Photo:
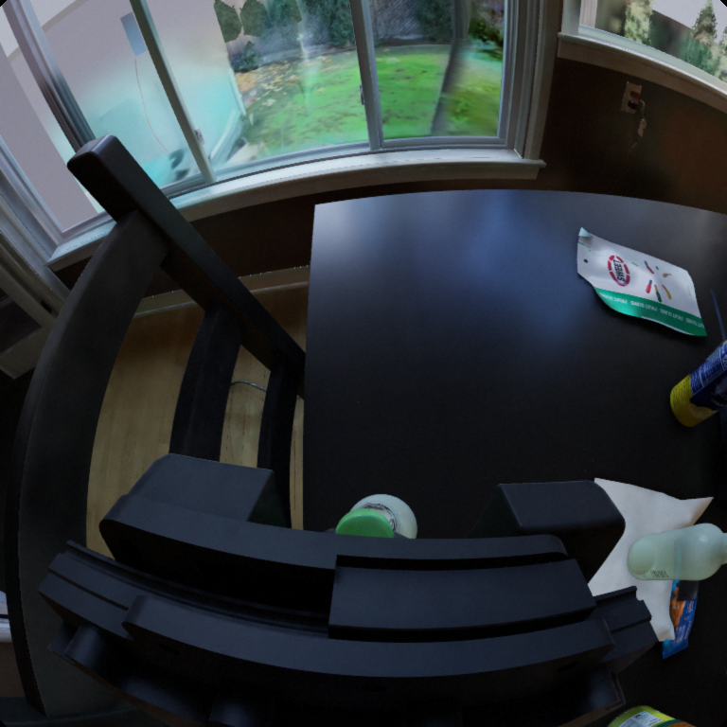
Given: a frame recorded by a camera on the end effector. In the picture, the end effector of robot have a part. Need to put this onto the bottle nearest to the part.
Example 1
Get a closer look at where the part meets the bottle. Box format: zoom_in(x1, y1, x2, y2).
zoom_in(300, 470, 430, 600)
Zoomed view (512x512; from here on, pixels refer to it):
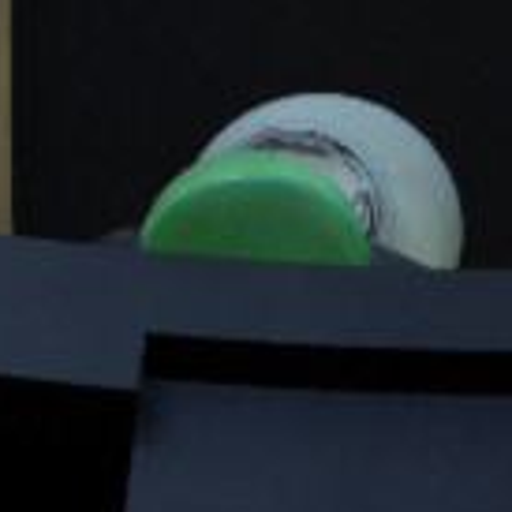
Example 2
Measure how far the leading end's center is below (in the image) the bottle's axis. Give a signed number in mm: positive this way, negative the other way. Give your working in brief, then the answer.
Leading end at [252, 257], bottle at [282, 207]
Gap along the axis ≈ 8.5 mm
Pushed straight on, it lands at [260, 259]
Its miss has a component of 51.5 px down in the image
Scale that way ≈ 8.06 px/mm
Offset = 51.5 / 8.06 = 6.4 mm
Final answer: 6.4
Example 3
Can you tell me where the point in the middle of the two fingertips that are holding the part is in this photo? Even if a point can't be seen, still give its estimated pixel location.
[241, 265]
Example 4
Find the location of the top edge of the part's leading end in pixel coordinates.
[252, 149]
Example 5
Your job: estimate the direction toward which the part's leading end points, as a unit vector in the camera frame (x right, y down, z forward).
[-0.01, 0.29, 0.96]
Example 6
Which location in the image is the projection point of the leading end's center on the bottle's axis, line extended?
[275, 203]
